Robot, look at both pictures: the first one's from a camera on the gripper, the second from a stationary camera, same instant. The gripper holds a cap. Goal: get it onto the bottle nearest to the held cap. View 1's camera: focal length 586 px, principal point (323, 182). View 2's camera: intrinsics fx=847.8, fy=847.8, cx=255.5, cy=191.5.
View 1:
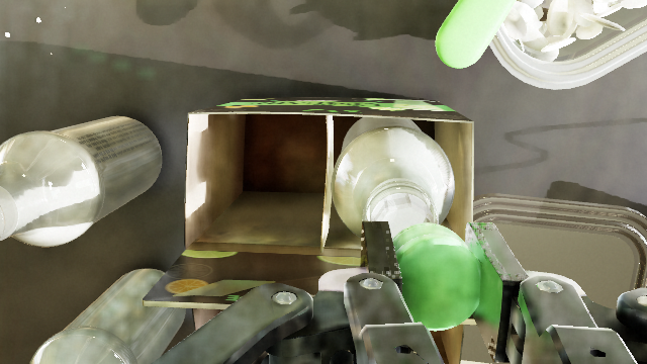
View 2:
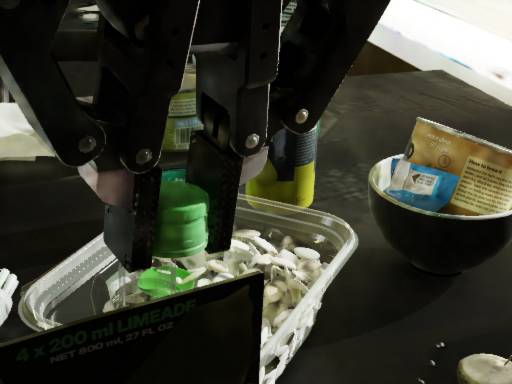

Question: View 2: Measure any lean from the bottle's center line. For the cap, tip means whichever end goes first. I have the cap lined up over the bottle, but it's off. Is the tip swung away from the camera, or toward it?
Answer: Toward the camera.
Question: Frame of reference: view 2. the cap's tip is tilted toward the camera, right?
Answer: yes
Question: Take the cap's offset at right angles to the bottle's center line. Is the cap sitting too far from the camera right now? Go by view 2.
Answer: No
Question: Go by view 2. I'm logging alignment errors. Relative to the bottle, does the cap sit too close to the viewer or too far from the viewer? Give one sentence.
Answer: It sits too close to the viewer.
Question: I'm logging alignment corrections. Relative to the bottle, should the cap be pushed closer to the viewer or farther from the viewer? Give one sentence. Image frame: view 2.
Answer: It should be pushed farther from the viewer.
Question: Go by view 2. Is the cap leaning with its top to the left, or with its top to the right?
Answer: Top to the right
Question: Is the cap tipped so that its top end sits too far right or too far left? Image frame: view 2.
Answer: right
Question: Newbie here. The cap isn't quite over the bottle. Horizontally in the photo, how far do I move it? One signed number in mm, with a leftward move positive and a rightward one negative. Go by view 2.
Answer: +7.5 mm
